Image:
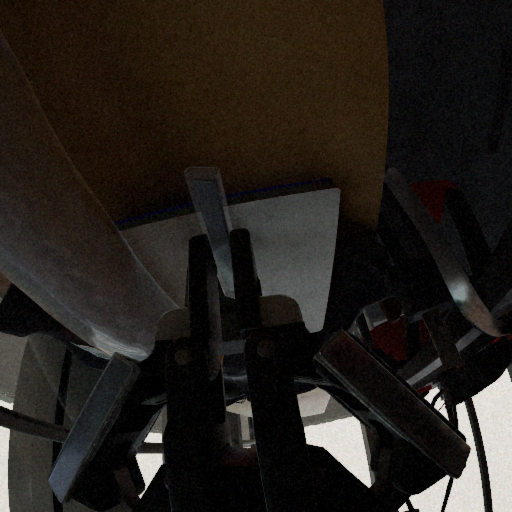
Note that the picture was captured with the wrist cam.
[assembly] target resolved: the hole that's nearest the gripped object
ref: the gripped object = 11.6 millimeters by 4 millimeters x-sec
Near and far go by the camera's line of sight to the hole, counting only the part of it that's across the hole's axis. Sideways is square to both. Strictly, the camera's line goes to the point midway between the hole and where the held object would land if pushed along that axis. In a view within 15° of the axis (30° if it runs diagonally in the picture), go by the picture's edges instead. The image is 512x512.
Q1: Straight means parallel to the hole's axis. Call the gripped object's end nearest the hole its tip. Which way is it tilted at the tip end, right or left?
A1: left
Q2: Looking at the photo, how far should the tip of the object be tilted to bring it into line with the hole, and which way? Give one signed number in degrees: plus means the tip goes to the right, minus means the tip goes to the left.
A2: 5°
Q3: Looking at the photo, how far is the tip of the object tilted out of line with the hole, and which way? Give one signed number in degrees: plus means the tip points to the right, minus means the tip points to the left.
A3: -5°
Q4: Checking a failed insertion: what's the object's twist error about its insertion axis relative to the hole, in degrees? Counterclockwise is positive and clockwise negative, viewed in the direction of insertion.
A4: -25°
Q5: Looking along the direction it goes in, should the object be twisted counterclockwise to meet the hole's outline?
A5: Yes.
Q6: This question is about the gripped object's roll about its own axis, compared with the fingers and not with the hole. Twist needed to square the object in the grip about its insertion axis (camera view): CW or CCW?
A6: CCW
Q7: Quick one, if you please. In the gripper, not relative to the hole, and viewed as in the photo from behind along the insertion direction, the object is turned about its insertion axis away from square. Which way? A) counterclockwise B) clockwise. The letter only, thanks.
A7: B
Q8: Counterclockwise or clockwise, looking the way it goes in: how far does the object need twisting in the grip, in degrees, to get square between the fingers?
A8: counterclockwise, 26 degrees
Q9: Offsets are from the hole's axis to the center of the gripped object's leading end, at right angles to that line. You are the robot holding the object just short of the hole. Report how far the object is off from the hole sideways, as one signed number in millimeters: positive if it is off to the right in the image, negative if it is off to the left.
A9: +6.0 mm
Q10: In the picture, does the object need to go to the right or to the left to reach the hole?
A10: It needs to go to the left.
